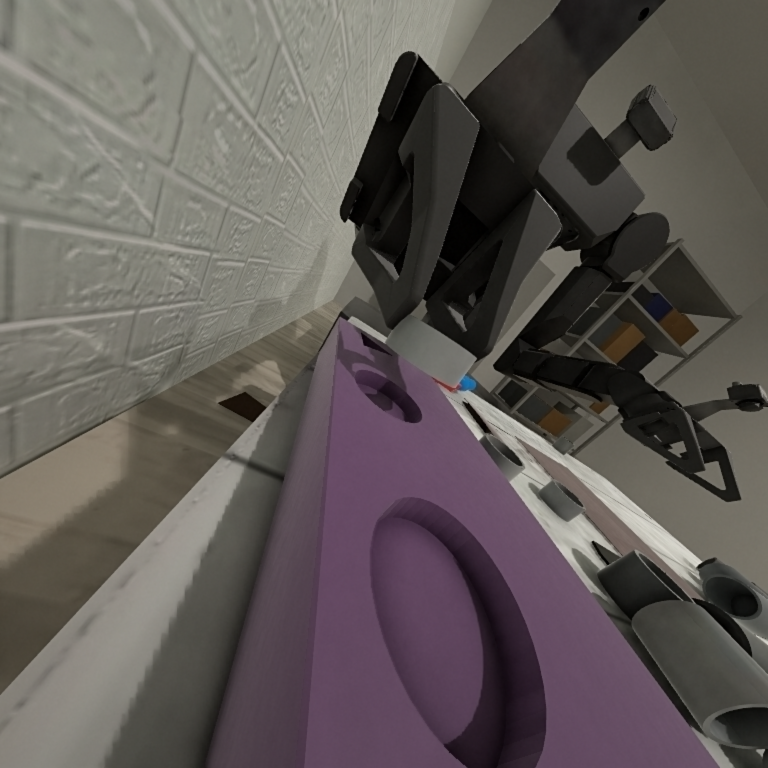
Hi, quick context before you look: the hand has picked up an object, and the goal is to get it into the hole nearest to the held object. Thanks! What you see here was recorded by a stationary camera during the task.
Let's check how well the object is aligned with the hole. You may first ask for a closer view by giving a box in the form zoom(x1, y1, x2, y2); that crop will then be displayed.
zoom(300, 290, 490, 480)
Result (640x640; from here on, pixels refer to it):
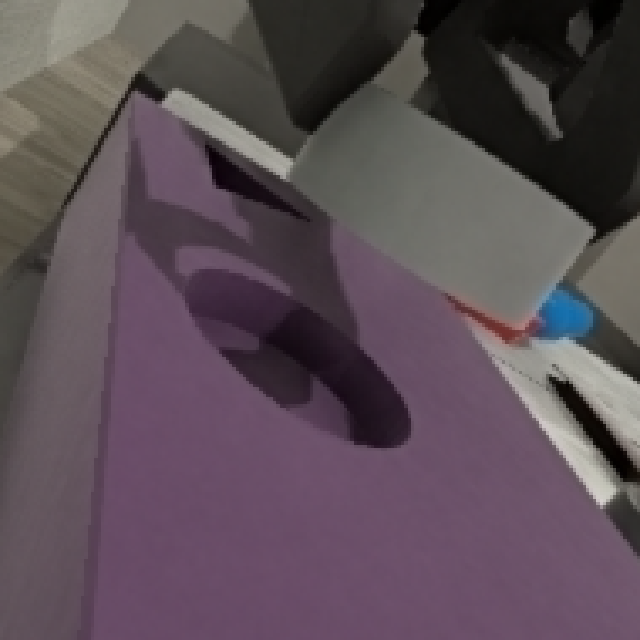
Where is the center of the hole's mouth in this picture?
(301, 351)
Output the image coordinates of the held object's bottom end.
(404, 249)
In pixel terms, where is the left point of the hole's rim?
(193, 271)
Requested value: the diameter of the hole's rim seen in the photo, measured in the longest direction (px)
274 px
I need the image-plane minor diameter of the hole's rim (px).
96 px
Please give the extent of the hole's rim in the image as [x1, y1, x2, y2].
[183, 268, 411, 448]
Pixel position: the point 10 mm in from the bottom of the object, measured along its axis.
(463, 161)
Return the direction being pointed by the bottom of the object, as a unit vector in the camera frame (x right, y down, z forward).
[-0.53, 0.82, 0.24]
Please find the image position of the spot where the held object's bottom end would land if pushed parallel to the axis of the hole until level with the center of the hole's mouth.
(320, 362)
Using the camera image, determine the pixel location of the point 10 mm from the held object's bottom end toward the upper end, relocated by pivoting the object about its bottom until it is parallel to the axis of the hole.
(467, 163)
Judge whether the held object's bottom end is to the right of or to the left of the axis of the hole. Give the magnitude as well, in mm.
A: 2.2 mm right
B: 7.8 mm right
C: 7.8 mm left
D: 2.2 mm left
A
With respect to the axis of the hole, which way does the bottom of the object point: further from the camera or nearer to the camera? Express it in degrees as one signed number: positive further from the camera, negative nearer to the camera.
-4.6
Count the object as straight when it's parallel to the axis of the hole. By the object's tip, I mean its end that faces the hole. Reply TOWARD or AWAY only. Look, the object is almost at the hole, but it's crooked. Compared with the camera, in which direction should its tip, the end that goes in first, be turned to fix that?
AWAY
